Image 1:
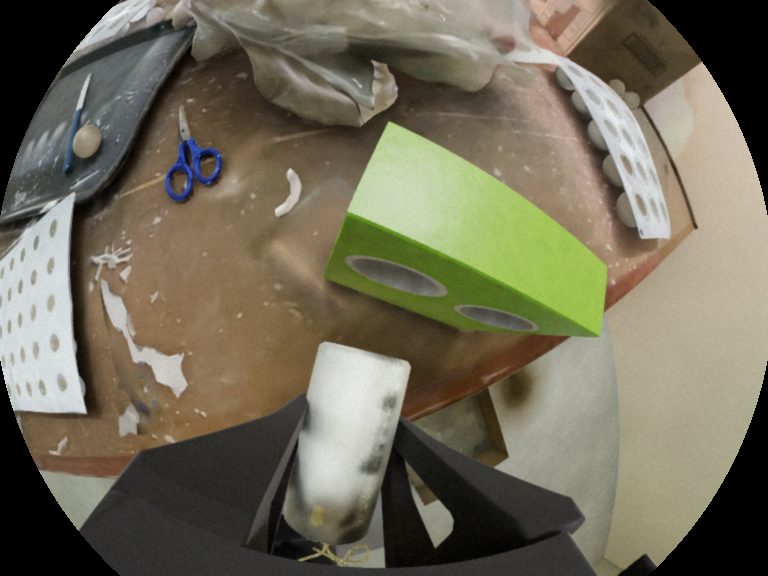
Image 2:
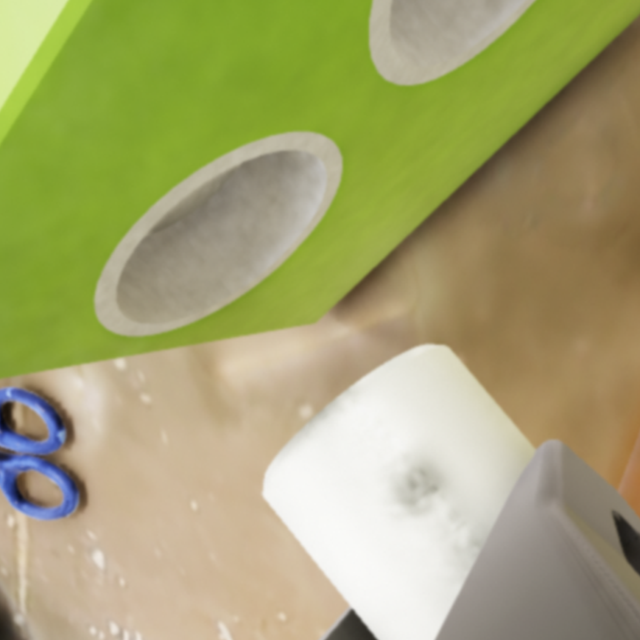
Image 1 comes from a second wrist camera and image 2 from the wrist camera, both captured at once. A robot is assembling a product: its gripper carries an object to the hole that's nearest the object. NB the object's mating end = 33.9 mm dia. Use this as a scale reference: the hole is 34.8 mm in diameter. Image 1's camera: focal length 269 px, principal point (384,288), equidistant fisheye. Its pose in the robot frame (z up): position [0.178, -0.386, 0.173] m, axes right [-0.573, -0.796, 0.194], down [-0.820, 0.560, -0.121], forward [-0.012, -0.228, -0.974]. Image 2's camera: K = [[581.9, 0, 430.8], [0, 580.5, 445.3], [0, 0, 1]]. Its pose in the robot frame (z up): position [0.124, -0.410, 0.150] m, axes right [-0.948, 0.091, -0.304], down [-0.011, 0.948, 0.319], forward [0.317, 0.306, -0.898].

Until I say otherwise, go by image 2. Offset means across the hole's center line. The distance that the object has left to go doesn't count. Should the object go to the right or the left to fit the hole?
It should go to the right.

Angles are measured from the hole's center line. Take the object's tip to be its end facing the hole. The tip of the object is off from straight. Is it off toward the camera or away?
away

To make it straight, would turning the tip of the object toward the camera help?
Yes

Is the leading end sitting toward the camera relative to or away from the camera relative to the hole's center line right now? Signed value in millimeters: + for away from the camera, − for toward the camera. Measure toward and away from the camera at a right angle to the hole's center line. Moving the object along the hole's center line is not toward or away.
0
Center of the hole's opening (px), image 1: (395,278)
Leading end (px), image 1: (365,352)
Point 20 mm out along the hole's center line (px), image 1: (378,328)
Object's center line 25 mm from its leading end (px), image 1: (350,417)
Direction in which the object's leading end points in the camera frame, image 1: [0.22, -0.93, 0.28]
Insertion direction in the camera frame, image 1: [0.32, -0.93, 0.18]
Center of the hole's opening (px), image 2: (229,244)
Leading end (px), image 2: (353,416)
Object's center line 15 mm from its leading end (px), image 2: (418,495)
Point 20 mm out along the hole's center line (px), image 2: (319,355)
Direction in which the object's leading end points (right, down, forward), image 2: [-0.64, -0.77, 0.07]
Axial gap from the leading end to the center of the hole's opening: 30 mm
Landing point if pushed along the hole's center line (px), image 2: (221,253)
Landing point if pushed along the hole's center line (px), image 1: (391,276)

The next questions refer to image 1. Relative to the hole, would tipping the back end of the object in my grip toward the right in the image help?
No

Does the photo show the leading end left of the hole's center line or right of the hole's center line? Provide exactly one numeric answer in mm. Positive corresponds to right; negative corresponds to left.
-2

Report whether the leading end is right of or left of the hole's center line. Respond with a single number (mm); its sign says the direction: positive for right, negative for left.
-2
